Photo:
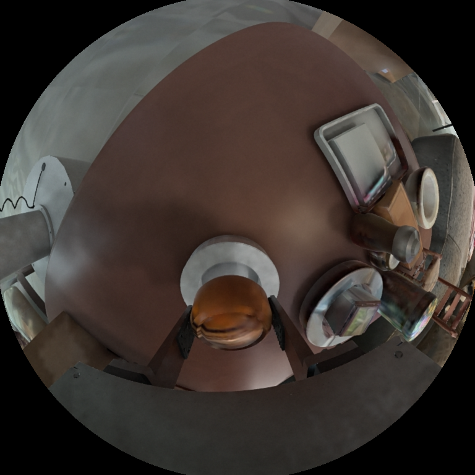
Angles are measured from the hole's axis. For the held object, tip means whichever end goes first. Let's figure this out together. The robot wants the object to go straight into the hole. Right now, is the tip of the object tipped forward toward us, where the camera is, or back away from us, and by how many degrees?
Forward toward us, 9 degrees.
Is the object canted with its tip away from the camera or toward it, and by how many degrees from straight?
Tip toward the camera, 9°
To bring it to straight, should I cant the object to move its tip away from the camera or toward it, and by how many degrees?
Tip away from the camera, 9°
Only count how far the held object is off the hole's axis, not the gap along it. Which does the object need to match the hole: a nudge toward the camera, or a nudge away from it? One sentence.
It needs a nudge away from the camera.
